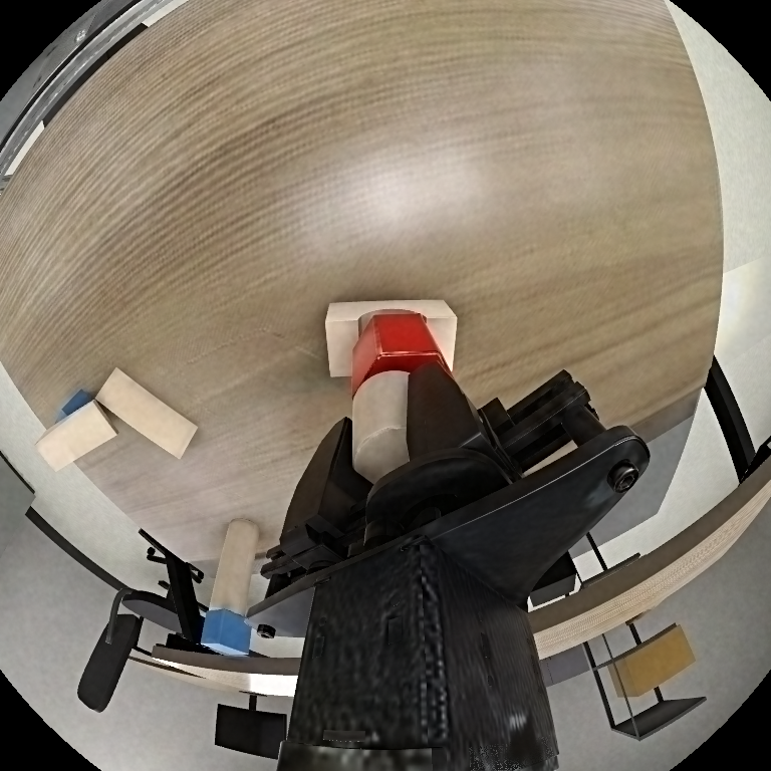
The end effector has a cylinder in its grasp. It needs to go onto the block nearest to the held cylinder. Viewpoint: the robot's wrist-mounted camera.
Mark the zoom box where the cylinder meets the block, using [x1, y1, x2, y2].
[290, 280, 510, 500]
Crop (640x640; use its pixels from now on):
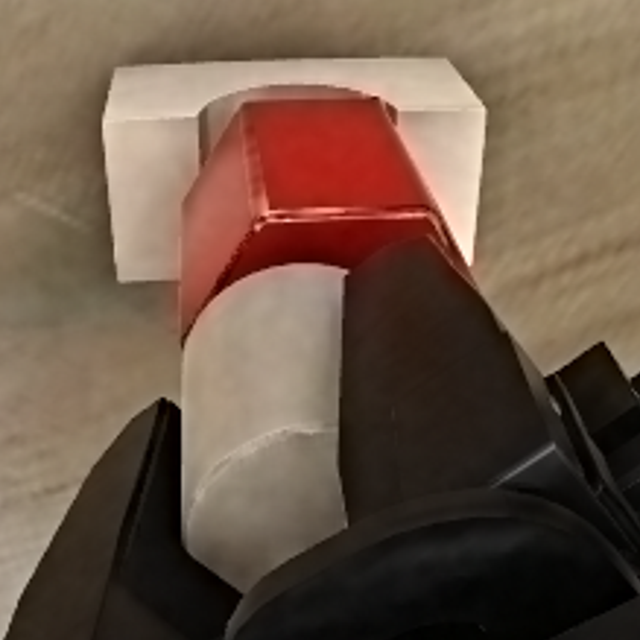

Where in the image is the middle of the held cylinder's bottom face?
(298, 362)

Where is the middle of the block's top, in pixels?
(342, 343)

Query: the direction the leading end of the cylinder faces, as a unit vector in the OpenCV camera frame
[-0.07, -0.52, 0.85]

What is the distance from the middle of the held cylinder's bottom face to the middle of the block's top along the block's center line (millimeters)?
2.9 mm

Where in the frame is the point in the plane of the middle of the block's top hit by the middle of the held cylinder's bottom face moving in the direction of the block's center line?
(296, 348)
